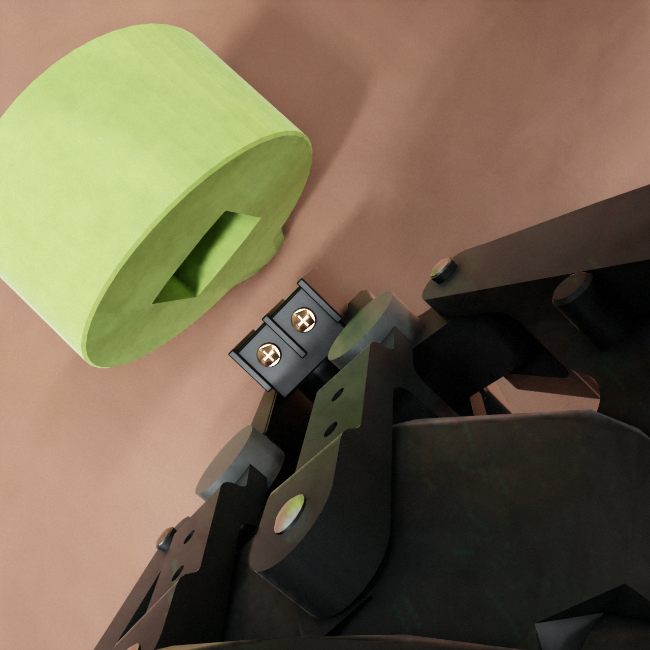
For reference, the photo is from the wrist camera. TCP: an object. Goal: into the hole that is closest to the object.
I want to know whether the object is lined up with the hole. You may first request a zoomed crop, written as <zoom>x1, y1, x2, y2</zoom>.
<zoom>80, 90, 380, 390</zoom>
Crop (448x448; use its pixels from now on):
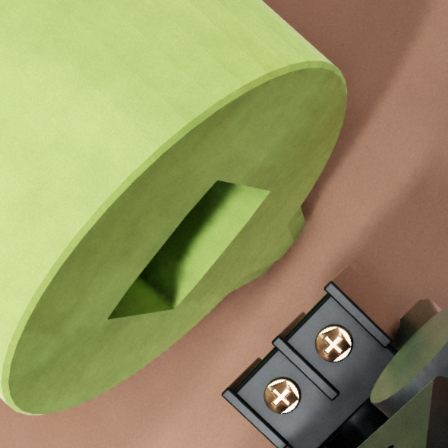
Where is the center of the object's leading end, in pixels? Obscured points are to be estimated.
x=287, y=325
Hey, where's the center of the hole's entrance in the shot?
x=193, y=251
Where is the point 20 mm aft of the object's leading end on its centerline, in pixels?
x=370, y=405
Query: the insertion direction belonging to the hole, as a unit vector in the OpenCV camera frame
[-0.73, -0.68, 0.08]
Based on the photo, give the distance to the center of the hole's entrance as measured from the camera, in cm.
14.9 cm
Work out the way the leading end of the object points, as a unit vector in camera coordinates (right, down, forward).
[-0.72, -0.69, -0.08]
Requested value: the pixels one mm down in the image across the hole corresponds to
5.9
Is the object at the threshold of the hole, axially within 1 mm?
No
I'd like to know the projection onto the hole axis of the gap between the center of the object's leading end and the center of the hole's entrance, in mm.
19.5 mm
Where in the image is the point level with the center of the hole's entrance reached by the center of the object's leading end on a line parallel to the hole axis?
x=207, y=250
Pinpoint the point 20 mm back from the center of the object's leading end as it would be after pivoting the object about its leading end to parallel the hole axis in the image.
x=372, y=404
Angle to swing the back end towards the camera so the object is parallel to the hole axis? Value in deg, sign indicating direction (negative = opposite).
+9
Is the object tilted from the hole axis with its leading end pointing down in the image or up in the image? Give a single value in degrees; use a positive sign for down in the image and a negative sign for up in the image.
-1
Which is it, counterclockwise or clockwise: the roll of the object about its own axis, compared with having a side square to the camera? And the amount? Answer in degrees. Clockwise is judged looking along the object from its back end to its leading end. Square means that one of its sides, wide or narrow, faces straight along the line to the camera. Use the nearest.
Counterclockwise, 15°
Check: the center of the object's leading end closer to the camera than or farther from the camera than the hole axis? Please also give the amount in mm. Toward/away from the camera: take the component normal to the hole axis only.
Farther, 5.2 mm
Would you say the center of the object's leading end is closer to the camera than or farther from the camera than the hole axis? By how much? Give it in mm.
Farther, 5.2 mm
